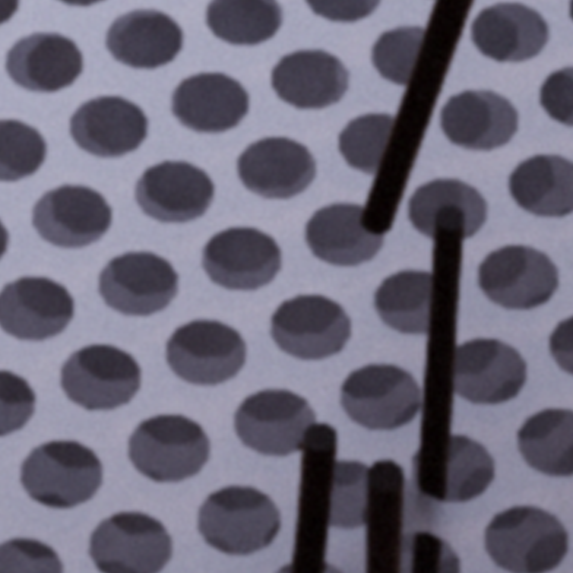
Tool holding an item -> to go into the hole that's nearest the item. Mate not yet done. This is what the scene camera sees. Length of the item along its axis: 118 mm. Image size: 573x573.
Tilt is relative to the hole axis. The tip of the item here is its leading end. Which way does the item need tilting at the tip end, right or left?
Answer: Right
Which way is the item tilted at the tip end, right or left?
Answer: Left
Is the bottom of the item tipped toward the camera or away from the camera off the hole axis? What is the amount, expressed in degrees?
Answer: 5 degrees toward
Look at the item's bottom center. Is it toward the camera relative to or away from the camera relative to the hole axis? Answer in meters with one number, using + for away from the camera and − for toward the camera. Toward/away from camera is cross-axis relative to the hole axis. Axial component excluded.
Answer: +0.0005
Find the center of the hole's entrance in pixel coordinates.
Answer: [345, 494]
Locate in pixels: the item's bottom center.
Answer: [375, 222]
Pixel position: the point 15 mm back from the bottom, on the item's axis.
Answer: [414, 112]
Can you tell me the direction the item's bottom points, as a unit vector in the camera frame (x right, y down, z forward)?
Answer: [-0.16, 0.60, 0.78]
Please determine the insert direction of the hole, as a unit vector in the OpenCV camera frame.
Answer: [0.04, 0.56, 0.83]
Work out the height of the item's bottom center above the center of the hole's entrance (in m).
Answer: 0.0436
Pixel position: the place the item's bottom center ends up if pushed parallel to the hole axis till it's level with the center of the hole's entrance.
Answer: [361, 490]
